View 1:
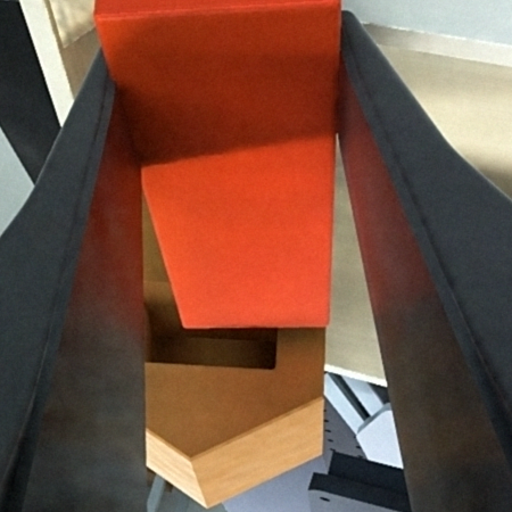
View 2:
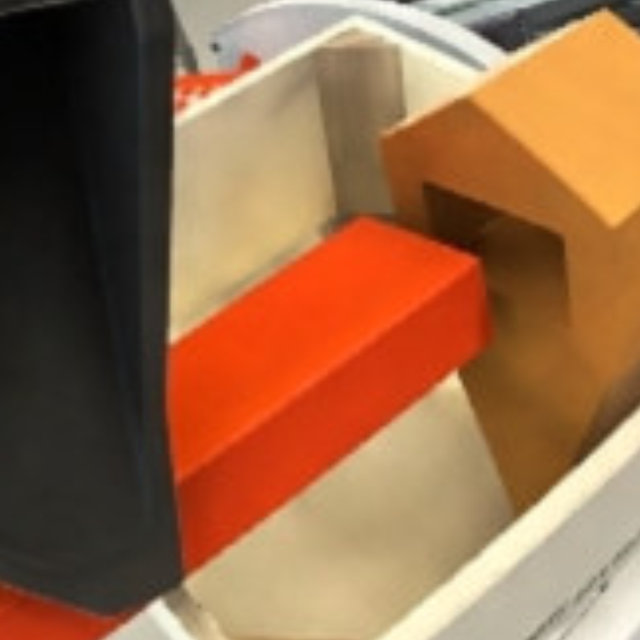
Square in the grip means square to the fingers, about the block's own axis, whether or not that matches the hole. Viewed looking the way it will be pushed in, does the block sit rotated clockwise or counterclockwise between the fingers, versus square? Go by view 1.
clockwise
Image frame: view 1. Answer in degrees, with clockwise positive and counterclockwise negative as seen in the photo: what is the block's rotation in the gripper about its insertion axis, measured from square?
+5°
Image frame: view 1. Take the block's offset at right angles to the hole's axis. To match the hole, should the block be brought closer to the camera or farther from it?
Closer
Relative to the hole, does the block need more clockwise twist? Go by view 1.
Yes.
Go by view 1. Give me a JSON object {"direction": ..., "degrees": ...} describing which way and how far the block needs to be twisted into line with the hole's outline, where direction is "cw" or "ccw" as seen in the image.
{"direction": "cw", "degrees": 4}
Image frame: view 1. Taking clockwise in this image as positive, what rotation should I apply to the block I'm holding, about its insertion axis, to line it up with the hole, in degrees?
+4°
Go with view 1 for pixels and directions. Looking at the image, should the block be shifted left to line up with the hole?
Yes
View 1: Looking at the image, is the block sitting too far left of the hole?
No
